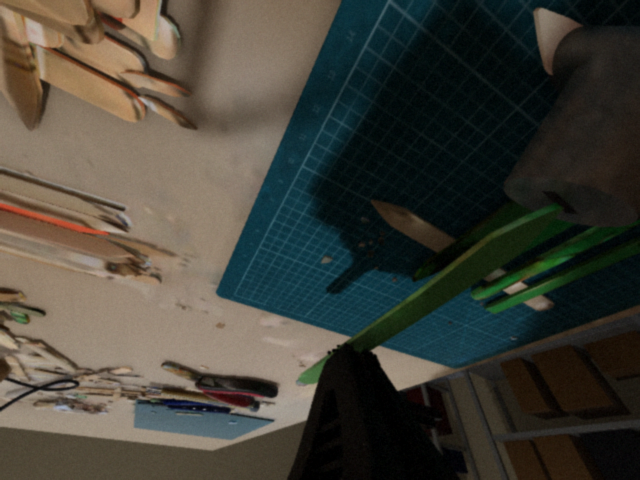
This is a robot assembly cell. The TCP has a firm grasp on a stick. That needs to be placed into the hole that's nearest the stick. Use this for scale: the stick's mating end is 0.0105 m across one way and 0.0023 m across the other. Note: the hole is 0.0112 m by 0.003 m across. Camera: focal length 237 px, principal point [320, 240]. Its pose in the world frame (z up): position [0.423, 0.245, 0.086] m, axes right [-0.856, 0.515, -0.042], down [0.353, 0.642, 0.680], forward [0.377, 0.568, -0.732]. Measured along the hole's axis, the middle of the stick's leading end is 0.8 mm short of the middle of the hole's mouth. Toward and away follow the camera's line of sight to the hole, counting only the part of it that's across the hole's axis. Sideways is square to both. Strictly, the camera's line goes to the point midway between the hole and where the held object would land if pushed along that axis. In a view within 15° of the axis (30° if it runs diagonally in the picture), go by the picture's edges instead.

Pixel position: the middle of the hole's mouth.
[560, 202]
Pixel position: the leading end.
[560, 205]
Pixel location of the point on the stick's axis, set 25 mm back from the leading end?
[467, 268]
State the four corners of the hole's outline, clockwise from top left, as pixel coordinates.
[540, 190], [555, 191], [579, 214], [564, 212]
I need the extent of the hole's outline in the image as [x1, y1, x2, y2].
[540, 190, 579, 214]
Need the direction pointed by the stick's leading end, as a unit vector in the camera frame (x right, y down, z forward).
[0.54, -0.66, -0.53]
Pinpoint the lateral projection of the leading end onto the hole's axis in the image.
[558, 205]
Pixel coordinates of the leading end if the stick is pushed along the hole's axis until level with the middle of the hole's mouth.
[562, 202]
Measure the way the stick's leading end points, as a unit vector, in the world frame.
[-0.89, -0.45, -0.09]
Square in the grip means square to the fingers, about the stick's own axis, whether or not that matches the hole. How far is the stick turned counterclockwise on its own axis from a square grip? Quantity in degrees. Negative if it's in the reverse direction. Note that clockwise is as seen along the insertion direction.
2
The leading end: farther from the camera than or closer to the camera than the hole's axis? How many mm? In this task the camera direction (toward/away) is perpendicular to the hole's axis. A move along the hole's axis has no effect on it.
0.6 mm closer
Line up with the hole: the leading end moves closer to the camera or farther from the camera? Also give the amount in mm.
0.6 mm farther
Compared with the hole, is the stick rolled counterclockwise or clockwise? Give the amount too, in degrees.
3° counterclockwise
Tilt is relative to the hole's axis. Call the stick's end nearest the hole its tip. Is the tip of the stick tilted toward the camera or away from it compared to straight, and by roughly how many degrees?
Toward the camera, 15°
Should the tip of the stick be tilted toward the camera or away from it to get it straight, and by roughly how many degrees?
Away from the camera, 15°
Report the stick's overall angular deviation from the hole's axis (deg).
27
